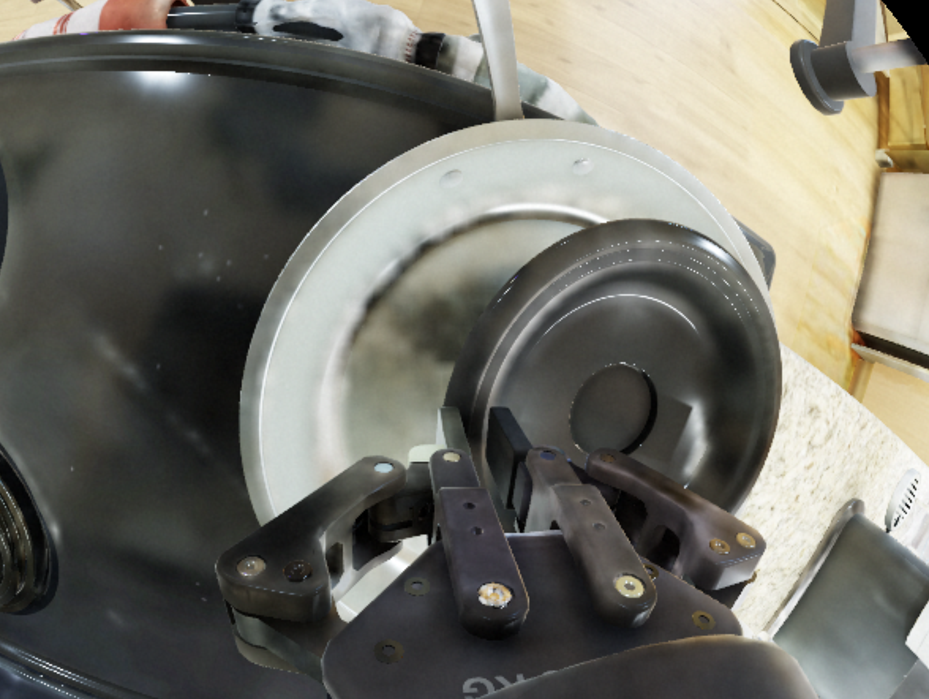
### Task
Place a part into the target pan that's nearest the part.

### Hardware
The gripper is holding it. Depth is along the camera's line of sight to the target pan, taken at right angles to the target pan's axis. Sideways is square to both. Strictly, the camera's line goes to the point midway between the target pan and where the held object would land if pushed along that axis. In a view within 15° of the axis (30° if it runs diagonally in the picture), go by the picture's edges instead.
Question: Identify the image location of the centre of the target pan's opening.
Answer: (567, 438)
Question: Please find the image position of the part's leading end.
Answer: (610, 410)
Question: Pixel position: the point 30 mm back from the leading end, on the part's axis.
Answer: (642, 434)
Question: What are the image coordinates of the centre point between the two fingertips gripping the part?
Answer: (470, 431)
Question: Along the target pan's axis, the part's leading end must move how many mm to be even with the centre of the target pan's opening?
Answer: 7 mm
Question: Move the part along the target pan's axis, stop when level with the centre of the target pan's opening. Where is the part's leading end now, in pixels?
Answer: (604, 406)
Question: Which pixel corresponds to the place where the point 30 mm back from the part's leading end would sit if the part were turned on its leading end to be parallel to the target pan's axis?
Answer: (642, 432)
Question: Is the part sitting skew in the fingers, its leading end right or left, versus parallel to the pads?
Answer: left
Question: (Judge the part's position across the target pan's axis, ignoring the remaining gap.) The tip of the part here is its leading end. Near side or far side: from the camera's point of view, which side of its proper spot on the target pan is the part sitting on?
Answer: Far side
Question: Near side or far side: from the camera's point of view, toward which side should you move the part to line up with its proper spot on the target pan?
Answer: Near side
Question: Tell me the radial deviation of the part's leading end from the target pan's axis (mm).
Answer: 25 mm
